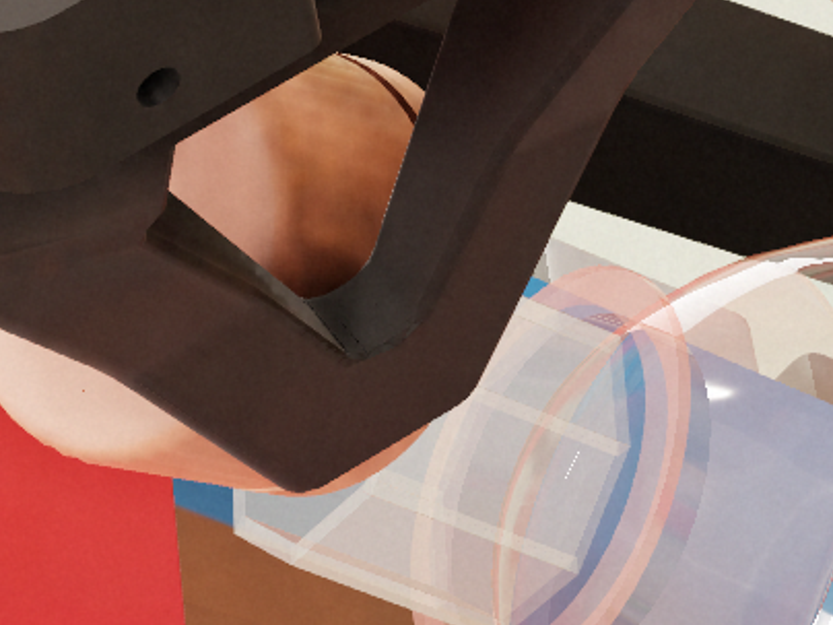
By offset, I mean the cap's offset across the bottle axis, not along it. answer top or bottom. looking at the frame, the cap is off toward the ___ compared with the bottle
top
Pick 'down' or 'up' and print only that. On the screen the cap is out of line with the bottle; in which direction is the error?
up
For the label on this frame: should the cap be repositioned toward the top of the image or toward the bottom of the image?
Bottom
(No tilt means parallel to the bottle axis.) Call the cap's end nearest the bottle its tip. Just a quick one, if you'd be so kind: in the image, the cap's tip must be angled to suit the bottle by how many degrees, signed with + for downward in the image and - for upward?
+7°
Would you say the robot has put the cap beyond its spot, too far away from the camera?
No
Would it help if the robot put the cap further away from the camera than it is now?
Yes
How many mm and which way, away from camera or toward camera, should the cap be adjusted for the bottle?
7.0 mm away from the camera.
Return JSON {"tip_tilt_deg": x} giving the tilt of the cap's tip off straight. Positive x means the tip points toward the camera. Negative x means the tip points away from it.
{"tip_tilt_deg": -22}
